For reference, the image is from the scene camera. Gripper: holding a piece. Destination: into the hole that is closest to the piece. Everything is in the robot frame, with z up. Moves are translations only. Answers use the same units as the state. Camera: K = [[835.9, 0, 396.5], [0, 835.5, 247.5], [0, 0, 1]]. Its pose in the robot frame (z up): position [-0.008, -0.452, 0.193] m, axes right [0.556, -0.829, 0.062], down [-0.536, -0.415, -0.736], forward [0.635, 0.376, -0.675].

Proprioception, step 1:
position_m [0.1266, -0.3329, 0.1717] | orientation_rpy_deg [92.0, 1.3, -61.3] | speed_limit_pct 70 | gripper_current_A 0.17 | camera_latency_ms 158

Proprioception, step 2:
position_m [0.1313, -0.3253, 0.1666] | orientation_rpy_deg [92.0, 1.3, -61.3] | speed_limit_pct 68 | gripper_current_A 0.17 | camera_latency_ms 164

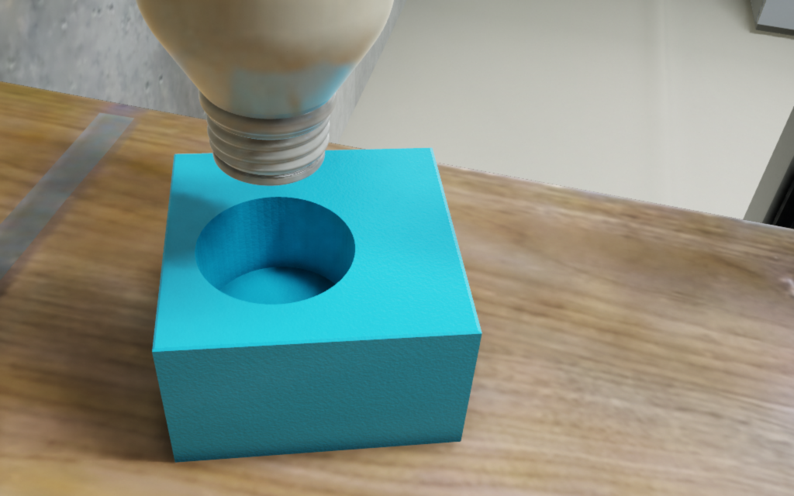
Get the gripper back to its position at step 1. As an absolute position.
[0.1266, -0.3329, 0.1717]
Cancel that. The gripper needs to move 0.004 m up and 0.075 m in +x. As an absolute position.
[0.2063, -0.3253, 0.1706]
